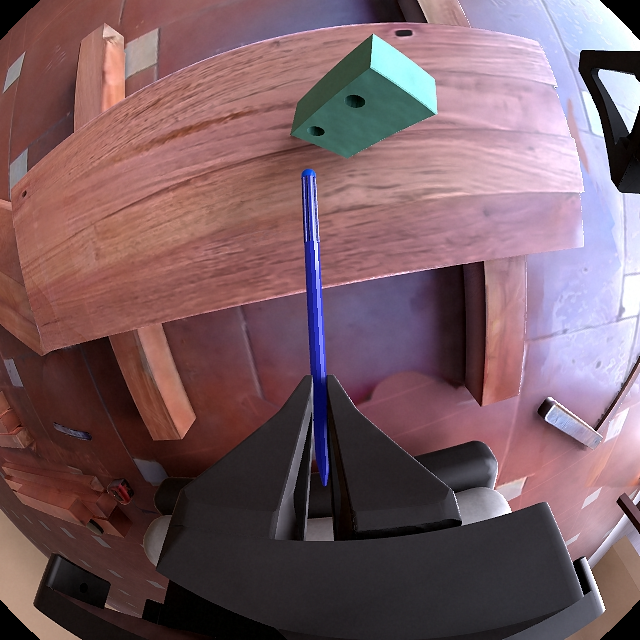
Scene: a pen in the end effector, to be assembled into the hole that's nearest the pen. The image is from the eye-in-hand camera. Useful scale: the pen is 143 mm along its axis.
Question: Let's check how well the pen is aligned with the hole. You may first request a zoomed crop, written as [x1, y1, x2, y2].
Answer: [240, 110, 390, 260]
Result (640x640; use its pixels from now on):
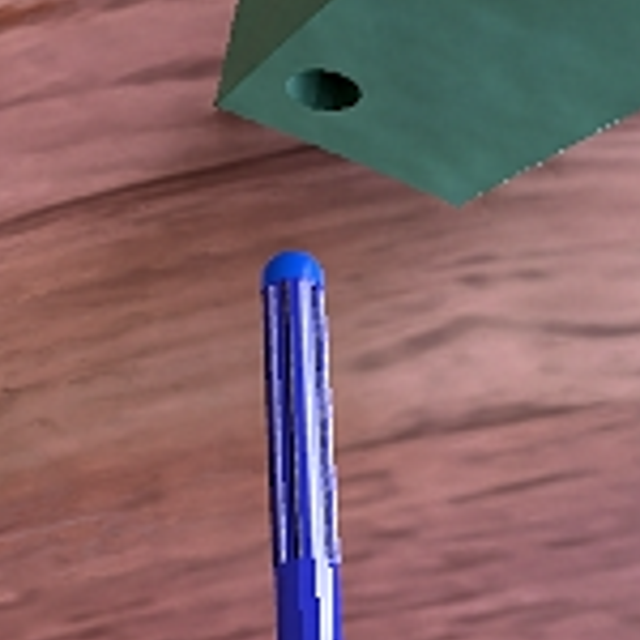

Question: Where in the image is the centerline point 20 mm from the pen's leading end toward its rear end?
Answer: (298, 419)

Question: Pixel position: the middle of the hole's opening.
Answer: (323, 90)

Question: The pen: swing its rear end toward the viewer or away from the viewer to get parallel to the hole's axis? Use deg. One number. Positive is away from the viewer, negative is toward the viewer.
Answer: 7

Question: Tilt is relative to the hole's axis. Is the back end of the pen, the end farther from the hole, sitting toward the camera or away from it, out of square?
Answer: Toward the camera

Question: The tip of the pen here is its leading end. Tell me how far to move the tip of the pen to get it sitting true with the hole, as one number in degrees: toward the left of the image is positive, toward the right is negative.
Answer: -10°

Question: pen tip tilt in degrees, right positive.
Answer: -10

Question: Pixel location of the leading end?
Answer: (291, 263)

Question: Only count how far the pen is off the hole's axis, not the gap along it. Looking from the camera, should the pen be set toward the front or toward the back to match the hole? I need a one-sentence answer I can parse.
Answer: It should be set toward the back.

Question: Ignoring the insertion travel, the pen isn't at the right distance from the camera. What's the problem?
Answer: It's too close to the camera.

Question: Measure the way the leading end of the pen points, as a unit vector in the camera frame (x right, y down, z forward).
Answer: [-0.05, -1.00, 0.08]
